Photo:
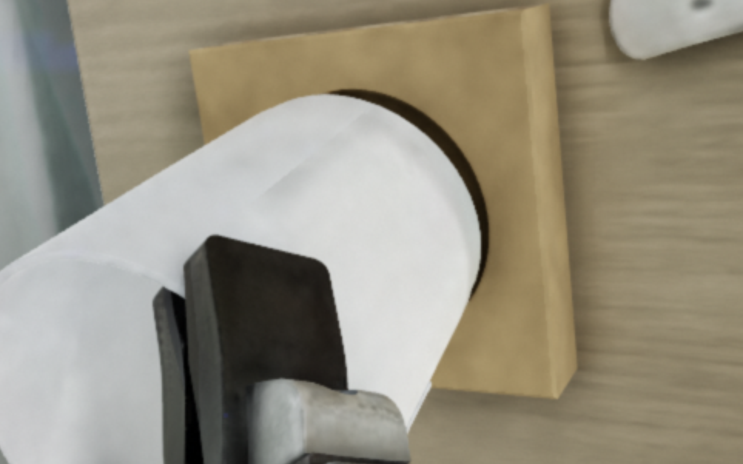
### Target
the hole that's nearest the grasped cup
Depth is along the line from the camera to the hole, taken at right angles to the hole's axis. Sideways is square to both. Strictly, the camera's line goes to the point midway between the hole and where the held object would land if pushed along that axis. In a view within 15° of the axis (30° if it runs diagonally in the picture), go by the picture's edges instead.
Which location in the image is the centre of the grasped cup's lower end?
(348, 223)

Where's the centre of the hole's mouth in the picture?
(362, 219)

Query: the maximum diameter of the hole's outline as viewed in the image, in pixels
264

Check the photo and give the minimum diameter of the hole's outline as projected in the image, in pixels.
223

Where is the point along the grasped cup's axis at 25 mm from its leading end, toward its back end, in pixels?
(300, 274)

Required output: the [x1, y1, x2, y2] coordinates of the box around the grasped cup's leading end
[229, 93, 480, 338]

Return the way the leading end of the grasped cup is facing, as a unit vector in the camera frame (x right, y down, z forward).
[0.43, -0.44, 0.78]

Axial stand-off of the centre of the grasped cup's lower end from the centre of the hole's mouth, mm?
19 mm

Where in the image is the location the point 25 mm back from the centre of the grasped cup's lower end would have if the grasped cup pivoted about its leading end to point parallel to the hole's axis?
(295, 254)

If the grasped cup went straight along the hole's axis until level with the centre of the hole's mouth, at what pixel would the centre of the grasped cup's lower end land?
(383, 203)

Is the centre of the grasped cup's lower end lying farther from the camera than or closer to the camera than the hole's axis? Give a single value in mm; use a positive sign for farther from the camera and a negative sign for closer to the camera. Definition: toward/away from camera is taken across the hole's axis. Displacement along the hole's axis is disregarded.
-8

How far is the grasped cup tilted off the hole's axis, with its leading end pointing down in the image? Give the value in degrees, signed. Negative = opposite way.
-10

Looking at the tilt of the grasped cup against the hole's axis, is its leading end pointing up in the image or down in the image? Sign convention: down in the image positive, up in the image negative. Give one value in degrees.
-10
